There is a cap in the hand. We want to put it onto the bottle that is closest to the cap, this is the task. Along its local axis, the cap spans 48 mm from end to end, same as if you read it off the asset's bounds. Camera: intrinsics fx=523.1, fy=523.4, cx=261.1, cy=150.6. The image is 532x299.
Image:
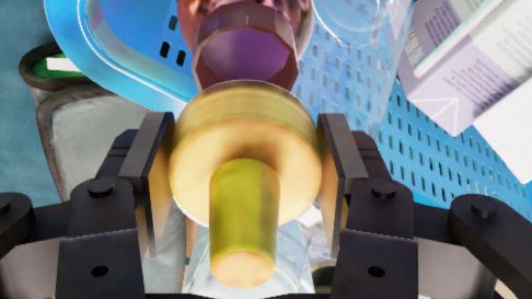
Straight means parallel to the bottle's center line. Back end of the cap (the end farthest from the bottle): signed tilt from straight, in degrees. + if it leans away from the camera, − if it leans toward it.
-3°
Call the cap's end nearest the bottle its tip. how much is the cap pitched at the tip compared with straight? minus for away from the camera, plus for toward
-3°
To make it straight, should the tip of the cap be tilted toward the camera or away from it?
The tip should be tilted 3° toward the camera.
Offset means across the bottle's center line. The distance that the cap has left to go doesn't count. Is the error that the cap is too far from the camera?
Yes
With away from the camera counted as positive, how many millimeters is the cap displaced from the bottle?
2.5 mm
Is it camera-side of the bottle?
No.
